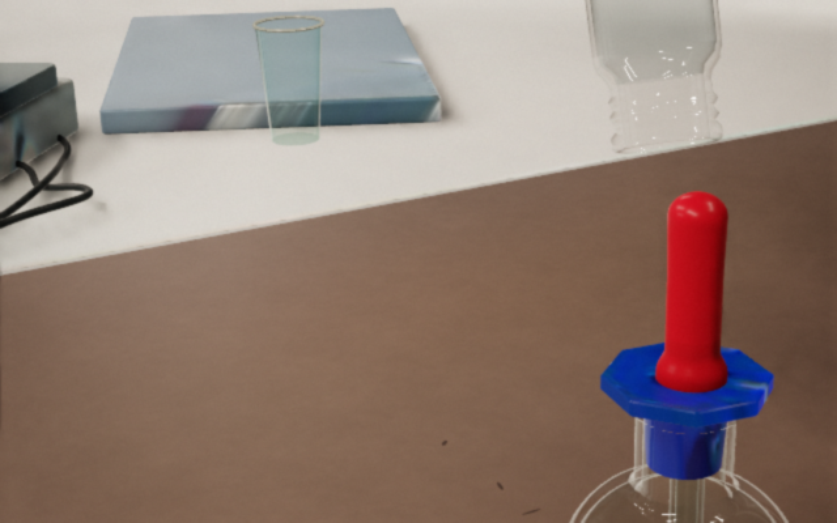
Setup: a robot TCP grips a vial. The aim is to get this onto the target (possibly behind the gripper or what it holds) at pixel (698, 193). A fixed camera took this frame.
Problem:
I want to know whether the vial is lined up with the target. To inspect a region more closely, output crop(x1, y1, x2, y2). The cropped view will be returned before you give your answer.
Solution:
crop(480, 0, 800, 320)
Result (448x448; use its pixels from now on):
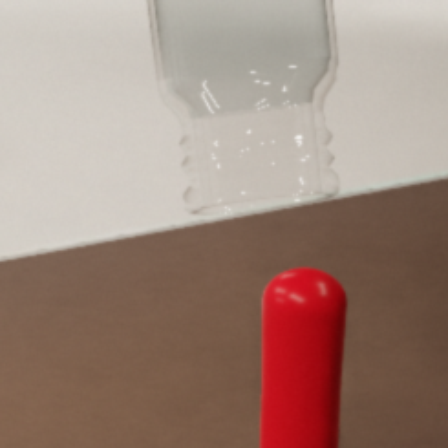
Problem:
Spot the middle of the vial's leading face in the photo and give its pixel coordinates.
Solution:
x=262, y=204
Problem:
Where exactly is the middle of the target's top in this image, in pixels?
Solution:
x=305, y=270
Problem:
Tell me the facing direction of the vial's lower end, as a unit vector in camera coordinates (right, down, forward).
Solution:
[0.14, 0.98, 0.13]
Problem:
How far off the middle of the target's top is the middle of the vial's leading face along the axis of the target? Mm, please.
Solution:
11.1 mm
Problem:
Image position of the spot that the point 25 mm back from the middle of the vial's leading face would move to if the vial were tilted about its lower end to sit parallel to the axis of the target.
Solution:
x=267, y=38
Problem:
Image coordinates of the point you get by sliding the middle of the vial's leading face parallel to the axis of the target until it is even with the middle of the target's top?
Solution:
x=260, y=275
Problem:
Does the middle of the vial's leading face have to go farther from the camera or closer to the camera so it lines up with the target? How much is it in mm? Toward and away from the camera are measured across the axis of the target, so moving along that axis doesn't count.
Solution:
Farther, 2.8 mm
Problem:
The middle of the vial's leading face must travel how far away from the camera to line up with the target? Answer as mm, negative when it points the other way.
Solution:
2.8
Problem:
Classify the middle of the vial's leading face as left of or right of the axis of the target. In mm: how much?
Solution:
Left, 6.7 mm
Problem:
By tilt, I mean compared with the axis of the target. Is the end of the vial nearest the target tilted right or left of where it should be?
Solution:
right
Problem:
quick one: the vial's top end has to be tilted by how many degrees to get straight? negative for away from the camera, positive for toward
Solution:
+12°
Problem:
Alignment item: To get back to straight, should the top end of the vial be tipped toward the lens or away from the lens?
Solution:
The top end should be tipped 12° toward the lens.
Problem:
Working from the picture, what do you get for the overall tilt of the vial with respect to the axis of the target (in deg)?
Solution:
14°
